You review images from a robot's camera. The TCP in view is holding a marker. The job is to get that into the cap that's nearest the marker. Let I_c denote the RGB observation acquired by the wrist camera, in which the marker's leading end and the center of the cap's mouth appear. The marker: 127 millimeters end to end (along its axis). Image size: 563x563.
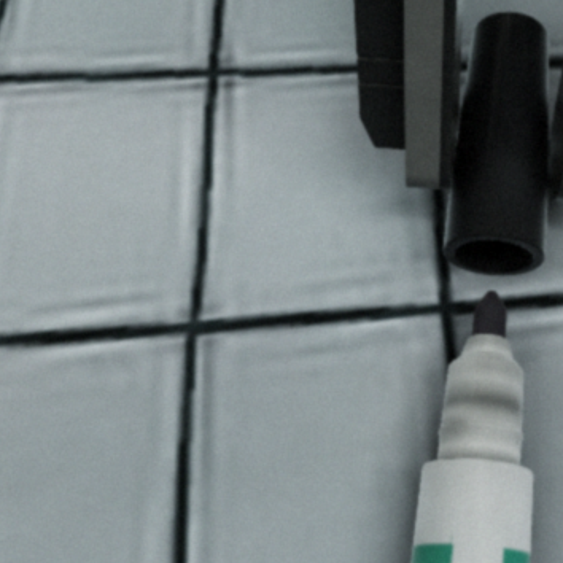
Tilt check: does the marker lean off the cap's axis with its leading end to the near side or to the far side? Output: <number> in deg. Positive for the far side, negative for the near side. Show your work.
If it were straight, the marker would be seen about 69° from end-on
It's seen about 66° from end-on
Its rear end leans 69 - 66 = 3° to the near side, so its leading end points to the far side
So: 3
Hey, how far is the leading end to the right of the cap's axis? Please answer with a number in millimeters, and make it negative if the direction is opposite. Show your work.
Leading end at [492, 291], cap at [493, 257]
Gap along the axis ≈ 5.5 mm
Pushed straight in, it lands at [494, 257]
Its miss has a component of 0.9 px right
Scale that way ≈ 6.49 px/mm
Offset = 0.9 / 6.49 = 0.1 mm
So: 0.1
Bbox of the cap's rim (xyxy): [454, 240, 533, 272]
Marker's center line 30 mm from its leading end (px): [475, 501]
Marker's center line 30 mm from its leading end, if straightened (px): [476, 503]
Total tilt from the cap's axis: 3 degrees
